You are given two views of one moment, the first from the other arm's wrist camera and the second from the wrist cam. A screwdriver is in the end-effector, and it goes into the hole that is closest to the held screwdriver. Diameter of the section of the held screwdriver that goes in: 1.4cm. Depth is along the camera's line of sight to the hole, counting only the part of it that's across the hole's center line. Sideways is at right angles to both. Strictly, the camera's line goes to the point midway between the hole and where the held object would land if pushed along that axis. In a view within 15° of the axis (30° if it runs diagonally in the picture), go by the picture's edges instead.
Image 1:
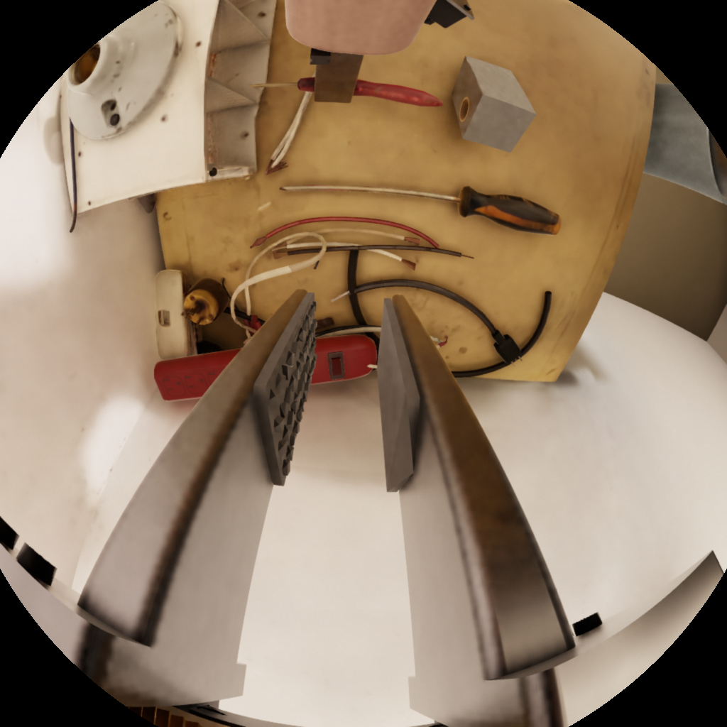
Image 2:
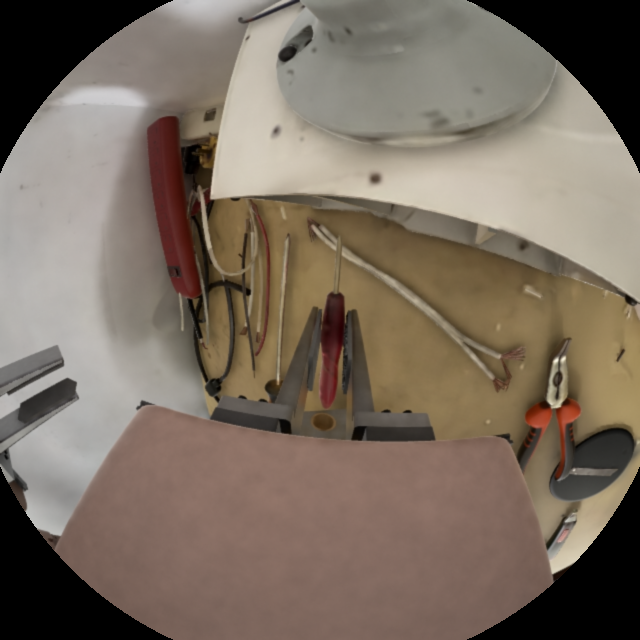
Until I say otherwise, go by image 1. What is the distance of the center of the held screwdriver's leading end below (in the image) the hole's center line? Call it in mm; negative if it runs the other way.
-0.1

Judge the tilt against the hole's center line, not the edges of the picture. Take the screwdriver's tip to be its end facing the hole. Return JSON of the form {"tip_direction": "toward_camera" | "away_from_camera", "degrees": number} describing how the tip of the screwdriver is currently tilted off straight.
{"tip_direction": "away_from_camera", "degrees": 9.7}

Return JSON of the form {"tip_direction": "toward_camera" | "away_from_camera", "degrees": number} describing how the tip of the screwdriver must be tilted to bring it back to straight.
{"tip_direction": "toward_camera", "degrees": 9.7}

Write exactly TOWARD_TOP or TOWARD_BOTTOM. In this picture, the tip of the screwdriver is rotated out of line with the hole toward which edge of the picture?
TOWARD_BOTTOM

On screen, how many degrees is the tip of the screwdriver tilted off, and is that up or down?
3.3°, down

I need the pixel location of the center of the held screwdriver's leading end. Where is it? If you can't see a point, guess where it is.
(441, 103)

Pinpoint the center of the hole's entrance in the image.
(464, 109)

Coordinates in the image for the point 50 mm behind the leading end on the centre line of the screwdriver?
(379, 90)

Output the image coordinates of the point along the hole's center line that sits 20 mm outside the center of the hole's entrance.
(439, 103)

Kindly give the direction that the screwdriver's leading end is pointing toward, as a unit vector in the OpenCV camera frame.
[0.98, -0.04, 0.20]

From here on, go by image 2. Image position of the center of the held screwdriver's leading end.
(326, 407)

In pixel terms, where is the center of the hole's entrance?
(323, 421)

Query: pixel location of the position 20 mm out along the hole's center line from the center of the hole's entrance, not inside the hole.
(326, 406)

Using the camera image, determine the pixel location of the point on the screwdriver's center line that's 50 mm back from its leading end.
(329, 366)

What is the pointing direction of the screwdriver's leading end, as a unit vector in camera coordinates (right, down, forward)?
[-0.03, 0.85, 0.53]

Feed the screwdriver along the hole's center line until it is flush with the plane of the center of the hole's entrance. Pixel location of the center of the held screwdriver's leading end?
(323, 421)

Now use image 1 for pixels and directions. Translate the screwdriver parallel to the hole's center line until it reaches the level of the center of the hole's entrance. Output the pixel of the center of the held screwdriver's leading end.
(464, 109)
